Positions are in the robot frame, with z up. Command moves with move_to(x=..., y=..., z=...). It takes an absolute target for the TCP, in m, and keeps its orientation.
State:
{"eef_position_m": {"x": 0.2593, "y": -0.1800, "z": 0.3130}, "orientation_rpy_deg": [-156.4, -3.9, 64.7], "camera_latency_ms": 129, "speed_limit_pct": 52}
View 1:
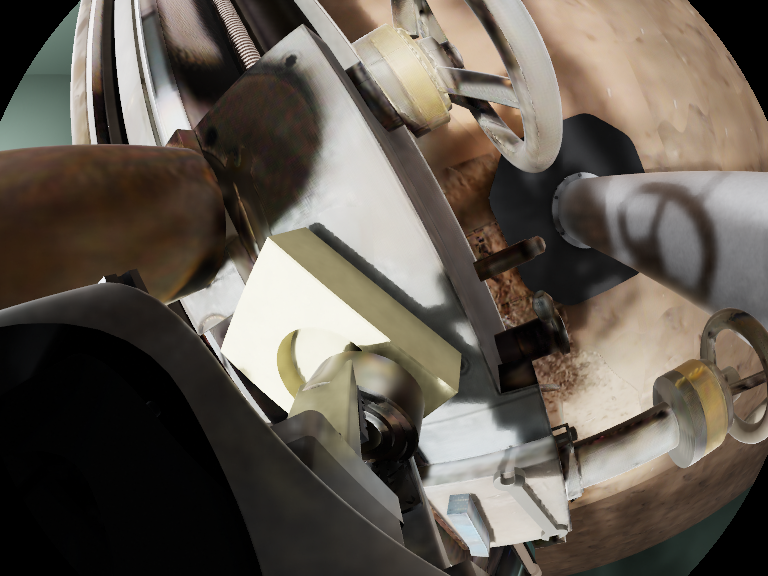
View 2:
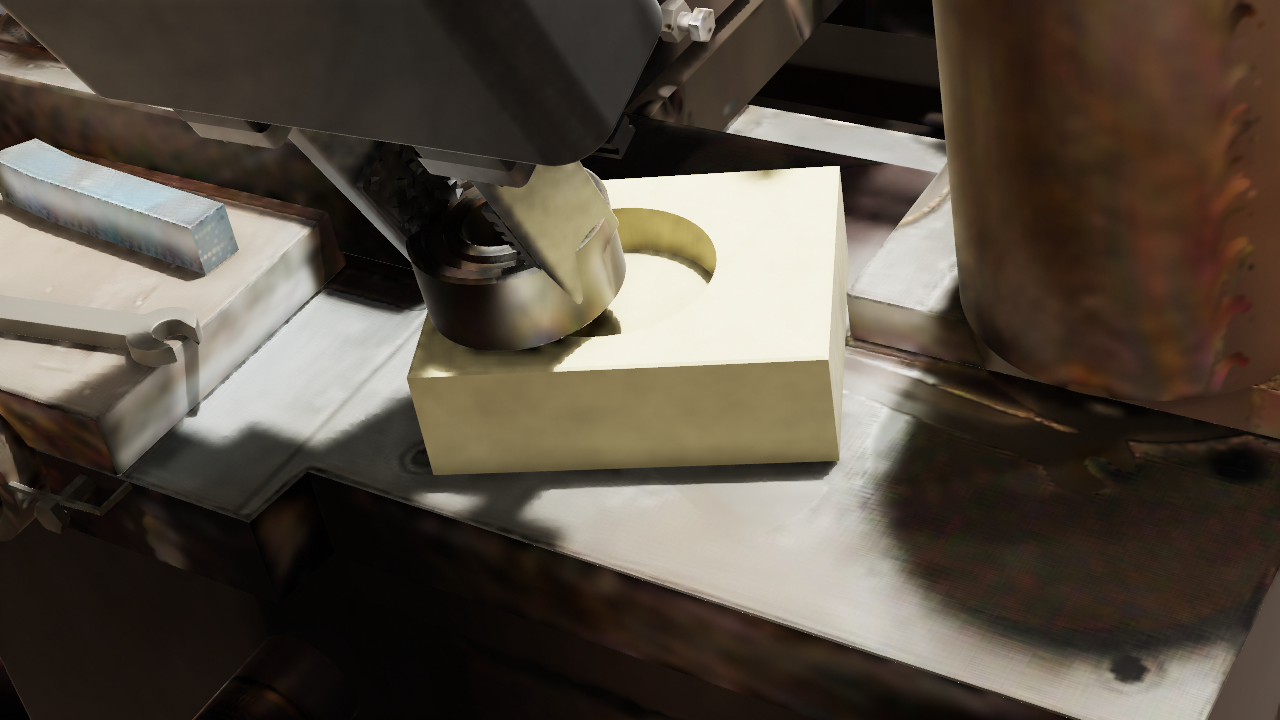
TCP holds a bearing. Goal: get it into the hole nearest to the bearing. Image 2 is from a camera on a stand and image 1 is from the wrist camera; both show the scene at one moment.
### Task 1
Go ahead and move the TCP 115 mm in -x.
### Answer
move_to(x=0.1443, y=-0.1800, z=0.3130)
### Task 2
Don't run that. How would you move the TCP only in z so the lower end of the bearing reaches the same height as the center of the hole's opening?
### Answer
move_to(x=0.2593, y=-0.1800, z=0.3099)
